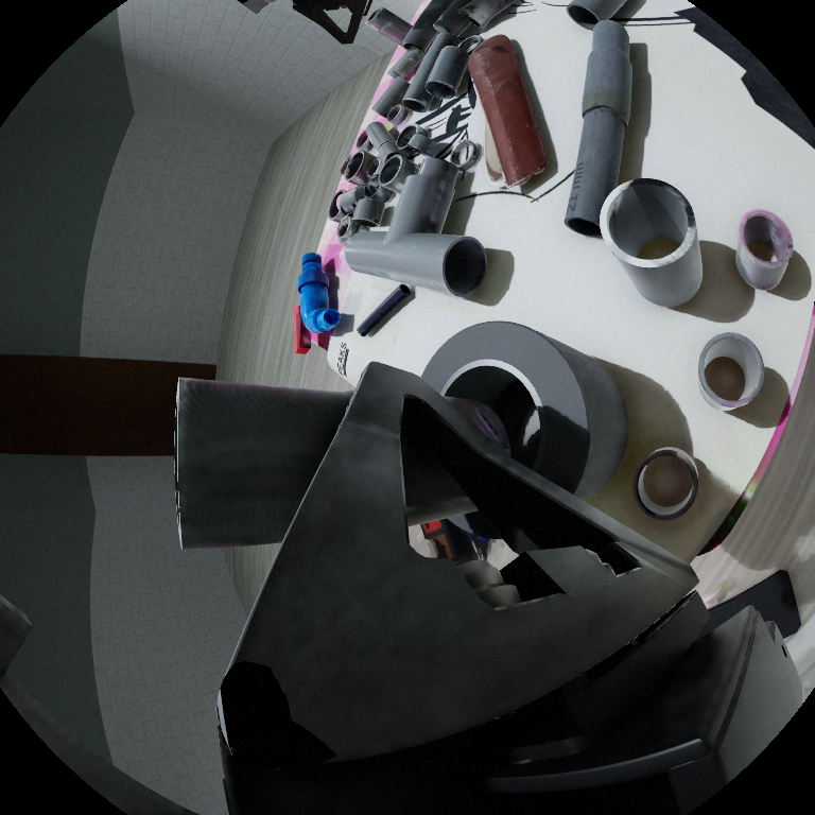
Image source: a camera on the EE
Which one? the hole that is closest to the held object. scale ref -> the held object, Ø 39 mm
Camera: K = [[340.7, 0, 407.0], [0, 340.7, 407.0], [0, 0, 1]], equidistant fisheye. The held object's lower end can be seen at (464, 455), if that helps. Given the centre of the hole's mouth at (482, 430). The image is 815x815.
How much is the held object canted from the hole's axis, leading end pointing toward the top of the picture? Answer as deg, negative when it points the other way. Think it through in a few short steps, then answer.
Leading end at (464, 455)
50 mm back along its center line: (334, 462)
If it were straight, that would be at (336, 469)
The difference has a component of 7.2 px toward the top of the picture
At about 3.99 px/mm, that's 7.2 / 3.99 = 1.8 mm
Its back end leans asin(1.8 / 50) = 2° that way, so its leading end points toward the bottom of the picture
=> -2
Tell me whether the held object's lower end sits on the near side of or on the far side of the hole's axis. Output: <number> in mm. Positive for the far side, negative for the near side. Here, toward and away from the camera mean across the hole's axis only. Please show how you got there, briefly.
Leading end at (464, 455), hole at (482, 430)
Gap along the axis ≈ 2.5 mm
Pushed straight in, it lands at (469, 455)
Its miss has a component of 15.4 px to the far side
Scale that way ≈ 2.3 px/mm
Offset = 15.4 / 2.3 = 6.7 mm
=> 6.7
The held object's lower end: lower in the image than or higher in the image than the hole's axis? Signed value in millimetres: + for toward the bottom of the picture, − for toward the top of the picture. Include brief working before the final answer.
Leading end at (464, 455), hole at (482, 430)
Gap along the axis ≈ 2.5 mm
Pushed straight in, it lands at (469, 455)
Its miss has a component of 22.9 px toward the bottom of the picture
Scale that way ≈ 2.9 px/mm
Offset = 22.9 / 2.9 = 7.9 mm
=> 7.9
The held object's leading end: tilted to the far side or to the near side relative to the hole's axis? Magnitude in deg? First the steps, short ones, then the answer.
Leading end at (464, 455)
50 mm back along its center line: (334, 462)
If it were straight, that would be at (336, 469)
The difference has a component of 1.5 px to the far side
At about 1.93 px/mm, that's 1.5 / 1.93 = 0.8 mm
Its back end leans asin(0.8 / 50) = 1° that way, so its leading end points to the near side
=> 1° to the near side
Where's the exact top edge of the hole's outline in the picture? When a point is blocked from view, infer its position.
(476, 366)
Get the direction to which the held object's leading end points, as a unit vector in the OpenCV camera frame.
[0.76, 0.06, 0.65]
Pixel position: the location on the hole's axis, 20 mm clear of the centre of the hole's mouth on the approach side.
(443, 432)
